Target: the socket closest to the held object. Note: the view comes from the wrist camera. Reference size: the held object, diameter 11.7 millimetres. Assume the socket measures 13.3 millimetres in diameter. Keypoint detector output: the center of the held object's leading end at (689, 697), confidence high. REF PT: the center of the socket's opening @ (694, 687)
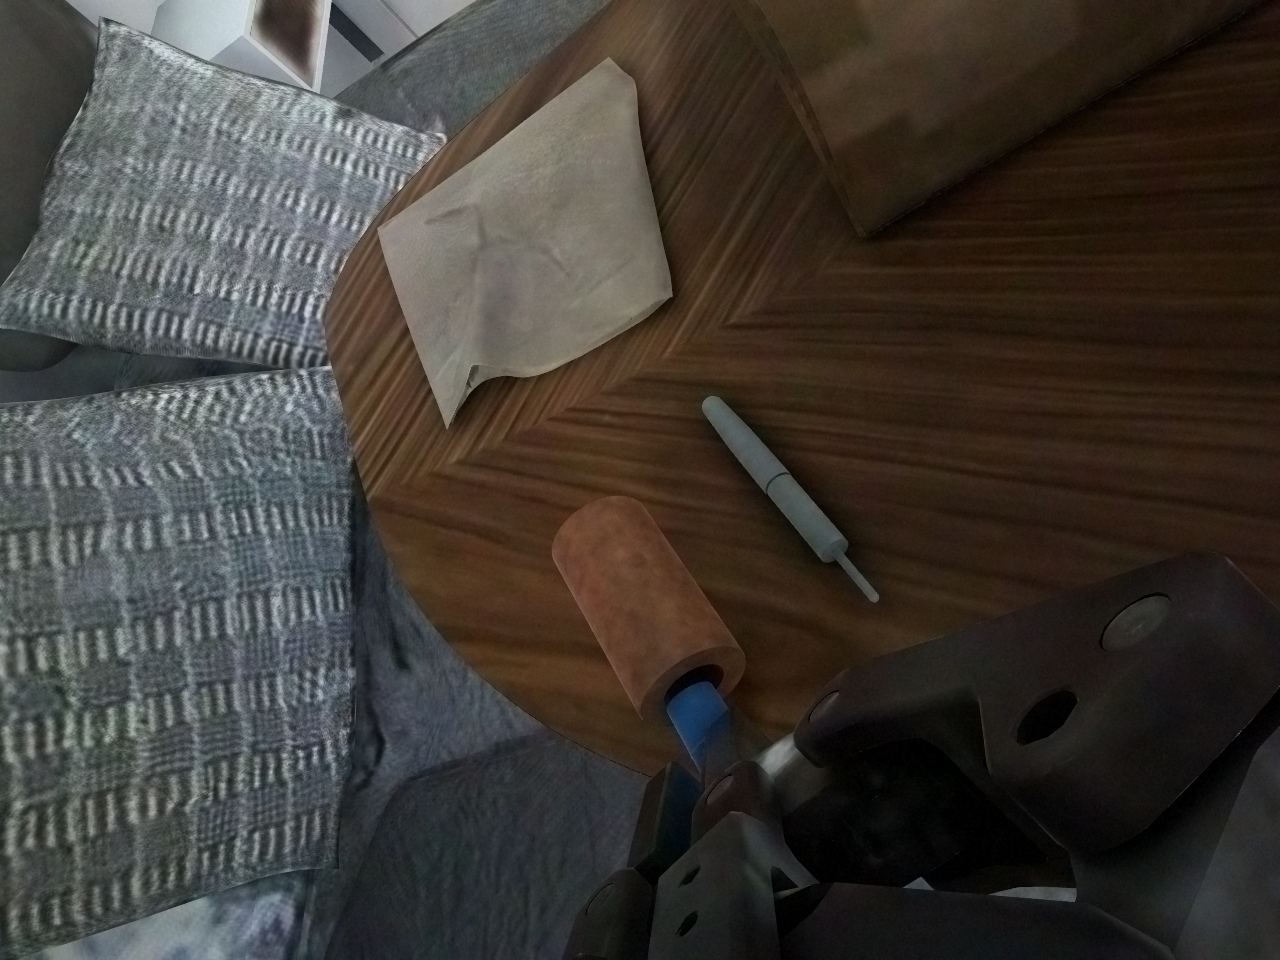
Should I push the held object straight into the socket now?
No. Tilt the held object's rear end 7° toward the camera, pivoting on its leading end. Shift the held object 2 mm right. Then push it straight in.
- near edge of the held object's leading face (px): (683, 688)
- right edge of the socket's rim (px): (722, 669)
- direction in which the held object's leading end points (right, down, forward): [-0.47, -0.69, 0.55]
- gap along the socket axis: 1 mm
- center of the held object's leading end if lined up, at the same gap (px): (696, 692)
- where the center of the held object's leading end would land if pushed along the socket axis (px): (686, 692)
